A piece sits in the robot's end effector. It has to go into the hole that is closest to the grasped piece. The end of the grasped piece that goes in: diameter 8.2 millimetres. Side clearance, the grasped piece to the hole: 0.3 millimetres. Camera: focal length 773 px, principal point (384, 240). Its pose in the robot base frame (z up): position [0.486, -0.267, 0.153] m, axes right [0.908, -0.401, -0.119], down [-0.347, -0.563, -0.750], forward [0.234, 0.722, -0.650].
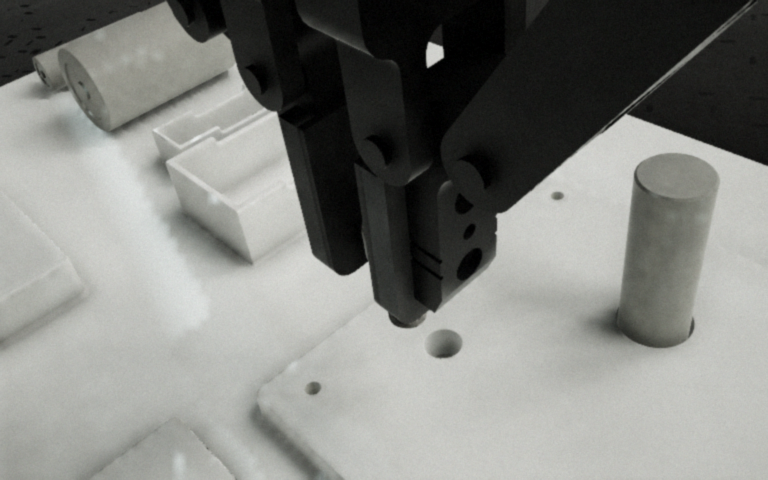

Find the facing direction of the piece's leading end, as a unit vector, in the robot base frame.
[0.03, 0.09, -1.00]
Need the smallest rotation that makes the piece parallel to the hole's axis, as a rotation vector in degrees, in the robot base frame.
[-5, 2, 0]
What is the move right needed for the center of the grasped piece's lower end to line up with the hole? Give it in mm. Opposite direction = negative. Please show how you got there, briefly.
Leading end at (407, 314), hole at (442, 343)
Gap along the axis ≈ 19.0 mm
Pushed straight in, it lands at (416, 371)
Its miss has a component of 30.1 px left
Scale that way ≈ 4.3 px/mm
Offset = 30.1 / 4.3 = 7.0 mm
So: +7.0
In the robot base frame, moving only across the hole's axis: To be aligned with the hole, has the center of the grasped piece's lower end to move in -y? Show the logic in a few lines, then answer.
Move right ≈ 7.0 mm, along [0.93, -0.36, 0.00]
Move away from the camera ≈ 7.6 mm, along [0.36, 0.93, 0.00]
y: 7.0 × -0.36 + 7.6 × 0.93 = 4.5 mm
So: No
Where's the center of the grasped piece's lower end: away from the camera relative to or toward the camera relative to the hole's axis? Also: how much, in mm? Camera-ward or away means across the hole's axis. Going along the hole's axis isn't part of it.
Toward, 7.6 mm
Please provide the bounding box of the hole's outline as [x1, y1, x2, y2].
[424, 329, 461, 357]
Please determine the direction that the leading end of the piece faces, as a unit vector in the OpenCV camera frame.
[0.11, 0.68, 0.72]
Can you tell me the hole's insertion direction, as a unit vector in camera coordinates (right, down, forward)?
[0.12, 0.75, 0.65]
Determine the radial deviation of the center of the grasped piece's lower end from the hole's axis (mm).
10.3 mm
